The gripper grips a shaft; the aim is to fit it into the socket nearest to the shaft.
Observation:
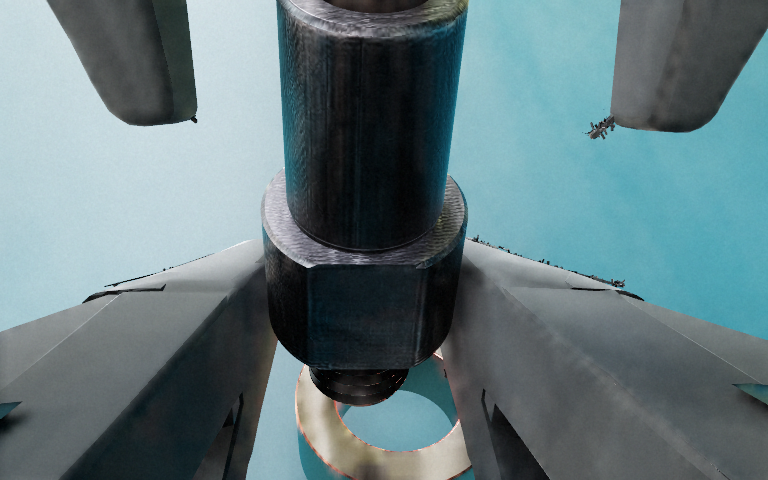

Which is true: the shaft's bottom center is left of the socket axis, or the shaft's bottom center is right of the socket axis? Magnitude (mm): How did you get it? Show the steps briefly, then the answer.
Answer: Bottom at (356, 371), socket at (399, 394)
Gap along the axis ≈ 2.2 mm
Pushed straight in, it lands at (356, 382)
Its miss has a component of 42.9 px left
Scale that way ≈ 8.28 px/mm
Offset = 42.9 / 8.28 = 5.2 mm
Final answer: Left, 5.2 mm
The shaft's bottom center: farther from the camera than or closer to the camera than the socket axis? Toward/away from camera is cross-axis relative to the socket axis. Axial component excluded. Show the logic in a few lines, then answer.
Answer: Bottom at (356, 371), socket at (399, 394)
Gap along the axis ≈ 2.2 mm
Pushed straight in, it lands at (356, 382)
Its miss has a component of 10.5 px farther from the camera
Scale that way ≈ 6.88 px/mm
Offset = 10.5 / 6.88 = 1.5 mm
Final answer: Farther
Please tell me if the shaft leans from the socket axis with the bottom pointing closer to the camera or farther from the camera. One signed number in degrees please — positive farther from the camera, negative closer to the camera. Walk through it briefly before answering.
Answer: Bottom at (356, 371)
30 mm back along its center line: (363, 173)
If it were straight, that would be at (357, 177)
The difference has a component of 3.7 px farther from the camera
At about 6.84 px/mm, that's 3.7 / 6.84 = 0.5 mm
Its rear end leans asin(0.5 / 30) = 1° that way, so its bottom points closer to the camera
Final answer: -1
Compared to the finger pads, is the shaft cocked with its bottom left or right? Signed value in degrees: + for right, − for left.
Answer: 0
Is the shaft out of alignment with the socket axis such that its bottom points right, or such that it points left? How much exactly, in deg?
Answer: Left, 1°
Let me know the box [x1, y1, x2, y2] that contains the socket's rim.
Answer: [335, 343, 461, 450]
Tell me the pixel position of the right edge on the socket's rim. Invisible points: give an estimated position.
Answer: (463, 396)
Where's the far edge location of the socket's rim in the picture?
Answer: (399, 343)
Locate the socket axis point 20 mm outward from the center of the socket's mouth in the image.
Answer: (407, 280)
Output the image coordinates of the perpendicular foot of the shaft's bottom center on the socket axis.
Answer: (400, 383)
